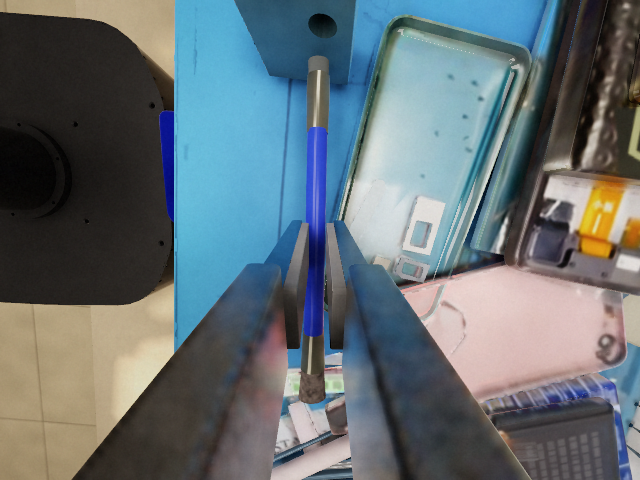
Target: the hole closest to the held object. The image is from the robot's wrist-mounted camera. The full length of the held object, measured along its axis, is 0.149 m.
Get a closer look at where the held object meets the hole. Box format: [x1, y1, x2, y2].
[200, 0, 400, 200]
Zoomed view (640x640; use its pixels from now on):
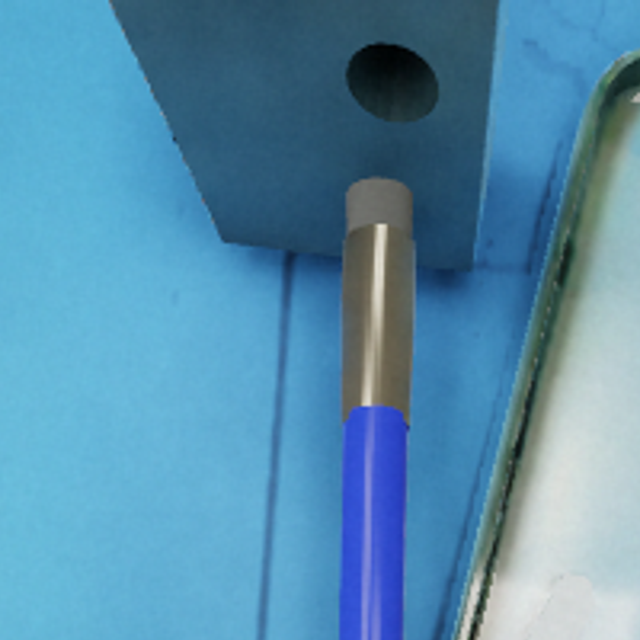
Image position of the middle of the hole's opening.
(392, 85)
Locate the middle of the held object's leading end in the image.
(380, 196)
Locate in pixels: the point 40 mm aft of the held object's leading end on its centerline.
(373, 523)
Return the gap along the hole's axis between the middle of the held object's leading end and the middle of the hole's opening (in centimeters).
0.72 cm
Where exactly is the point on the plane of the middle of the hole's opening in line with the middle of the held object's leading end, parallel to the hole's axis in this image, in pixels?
(388, 133)
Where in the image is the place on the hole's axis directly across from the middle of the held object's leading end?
(383, 154)
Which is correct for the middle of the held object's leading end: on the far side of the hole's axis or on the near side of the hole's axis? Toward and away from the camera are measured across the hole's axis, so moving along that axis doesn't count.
far side
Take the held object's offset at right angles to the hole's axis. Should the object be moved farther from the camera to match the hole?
No
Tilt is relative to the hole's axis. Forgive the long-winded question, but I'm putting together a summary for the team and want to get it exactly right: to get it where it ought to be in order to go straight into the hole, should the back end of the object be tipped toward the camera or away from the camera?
Away
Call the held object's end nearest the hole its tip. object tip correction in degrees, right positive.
7.1
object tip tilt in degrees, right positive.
-7.1
